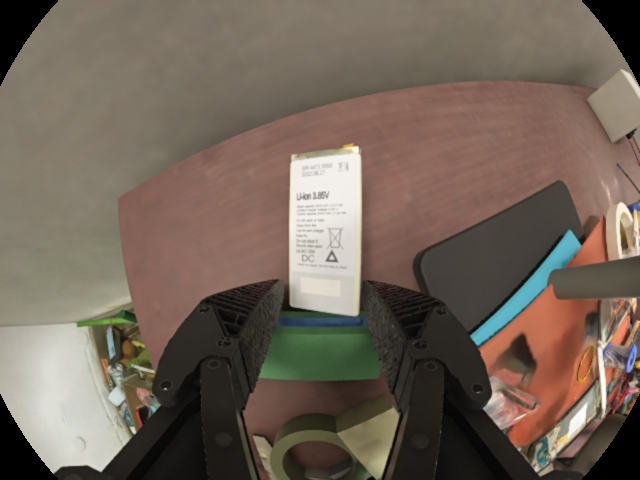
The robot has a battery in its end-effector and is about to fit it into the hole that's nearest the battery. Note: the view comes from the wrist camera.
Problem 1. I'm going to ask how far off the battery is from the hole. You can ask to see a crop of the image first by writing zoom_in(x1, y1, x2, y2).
zoom_in(170, 40, 510, 380)
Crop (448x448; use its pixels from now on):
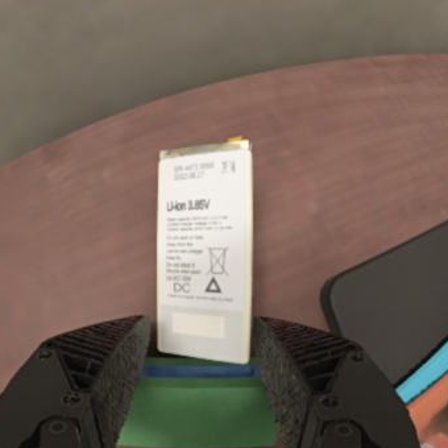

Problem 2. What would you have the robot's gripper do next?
Swing the battery's tail end 9 degrees toward the camera, pivoting on its leading end. Twist it 24 degrees counterclockwise, as seen from its tail end. Then slide it straight in.

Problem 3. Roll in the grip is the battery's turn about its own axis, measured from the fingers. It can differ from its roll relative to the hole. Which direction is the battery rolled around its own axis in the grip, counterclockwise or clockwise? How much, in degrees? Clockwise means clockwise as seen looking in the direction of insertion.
Clockwise, 24 degrees

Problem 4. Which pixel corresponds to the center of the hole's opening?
(200, 371)

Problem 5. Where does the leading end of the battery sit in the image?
(201, 357)

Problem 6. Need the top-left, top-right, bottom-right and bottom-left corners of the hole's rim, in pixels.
(147, 365), (252, 365), (255, 376), (144, 376)

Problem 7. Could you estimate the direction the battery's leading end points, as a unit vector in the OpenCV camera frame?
[-0.01, 1.00, 0.04]

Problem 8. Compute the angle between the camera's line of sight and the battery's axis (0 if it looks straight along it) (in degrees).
71 degrees

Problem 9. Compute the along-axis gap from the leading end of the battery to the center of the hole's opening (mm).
7.7 mm

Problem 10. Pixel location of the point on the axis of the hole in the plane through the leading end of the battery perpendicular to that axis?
(199, 357)

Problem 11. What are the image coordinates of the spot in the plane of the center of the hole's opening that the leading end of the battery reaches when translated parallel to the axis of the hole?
(201, 372)
